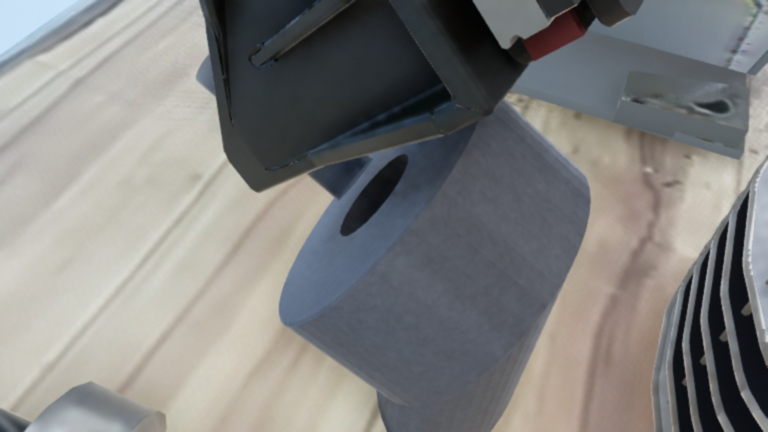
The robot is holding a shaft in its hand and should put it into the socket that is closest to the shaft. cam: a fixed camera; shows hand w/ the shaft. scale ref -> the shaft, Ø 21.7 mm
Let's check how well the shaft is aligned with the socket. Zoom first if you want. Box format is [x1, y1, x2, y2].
[260, 130, 440, 310]
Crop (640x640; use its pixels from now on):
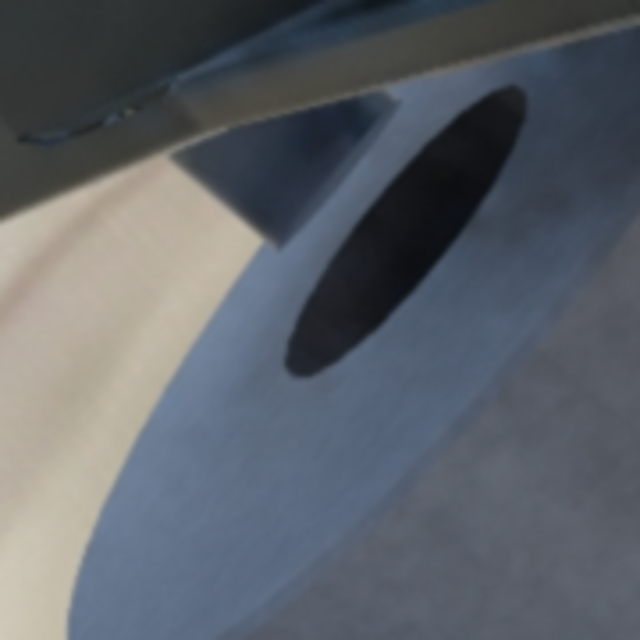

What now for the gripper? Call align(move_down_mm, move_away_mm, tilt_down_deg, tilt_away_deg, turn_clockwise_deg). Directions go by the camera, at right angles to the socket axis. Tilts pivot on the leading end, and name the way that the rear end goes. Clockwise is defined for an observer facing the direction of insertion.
align(0.1, -5.1, 1, -16, 0)

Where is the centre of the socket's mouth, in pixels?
(403, 230)

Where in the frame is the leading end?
(339, 175)

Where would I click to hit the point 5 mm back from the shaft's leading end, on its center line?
(280, 127)

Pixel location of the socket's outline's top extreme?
(520, 84)

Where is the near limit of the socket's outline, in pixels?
(440, 260)

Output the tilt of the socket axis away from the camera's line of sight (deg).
76.4°

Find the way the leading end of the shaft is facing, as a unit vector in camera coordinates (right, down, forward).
[0.77, 0.64, 0.00]

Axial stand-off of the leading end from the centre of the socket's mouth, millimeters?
4.5 mm

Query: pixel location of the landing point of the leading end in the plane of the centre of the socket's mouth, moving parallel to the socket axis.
(390, 217)

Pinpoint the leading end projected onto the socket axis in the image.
(350, 187)

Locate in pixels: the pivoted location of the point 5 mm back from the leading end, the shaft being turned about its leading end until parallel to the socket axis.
(281, 128)

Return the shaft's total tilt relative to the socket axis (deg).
15.6°
